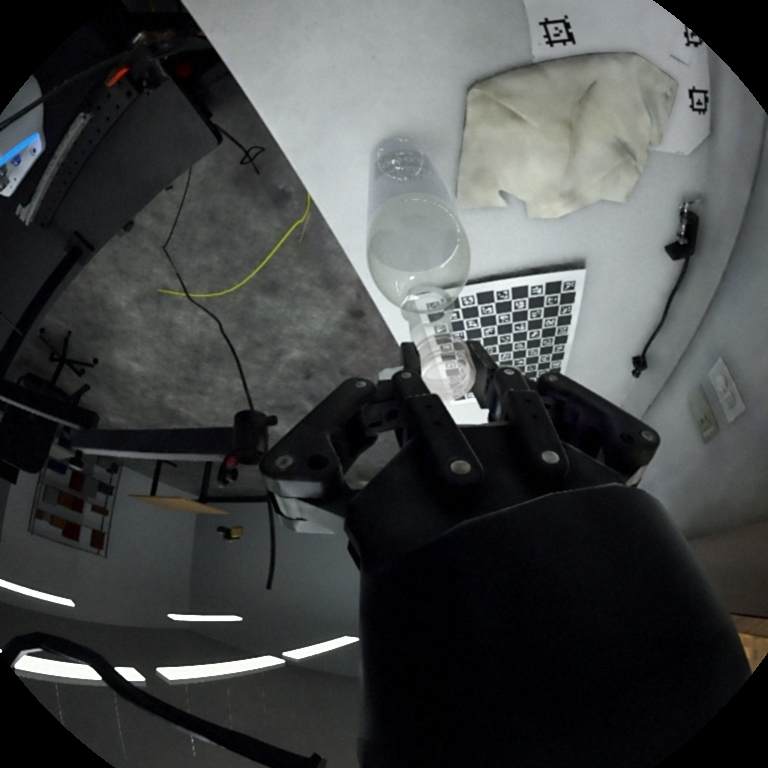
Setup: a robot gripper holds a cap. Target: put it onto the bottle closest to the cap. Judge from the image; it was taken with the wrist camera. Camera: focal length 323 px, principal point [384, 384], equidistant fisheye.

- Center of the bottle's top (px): [427, 310]
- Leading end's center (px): [440, 357]
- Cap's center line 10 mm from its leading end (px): [443, 369]
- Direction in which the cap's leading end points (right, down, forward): [-0.02, -0.67, 0.74]
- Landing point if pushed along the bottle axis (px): [433, 317]
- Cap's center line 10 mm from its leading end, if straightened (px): [442, 372]
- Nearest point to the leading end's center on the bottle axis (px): [433, 351]
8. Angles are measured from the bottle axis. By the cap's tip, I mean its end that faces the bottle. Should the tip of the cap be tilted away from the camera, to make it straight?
No
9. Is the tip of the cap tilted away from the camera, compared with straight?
Yes
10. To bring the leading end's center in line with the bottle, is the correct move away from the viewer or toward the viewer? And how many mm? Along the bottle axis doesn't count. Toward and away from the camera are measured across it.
6.1 mm toward
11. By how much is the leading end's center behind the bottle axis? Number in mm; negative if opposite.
+6.1
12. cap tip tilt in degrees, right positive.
-3.5
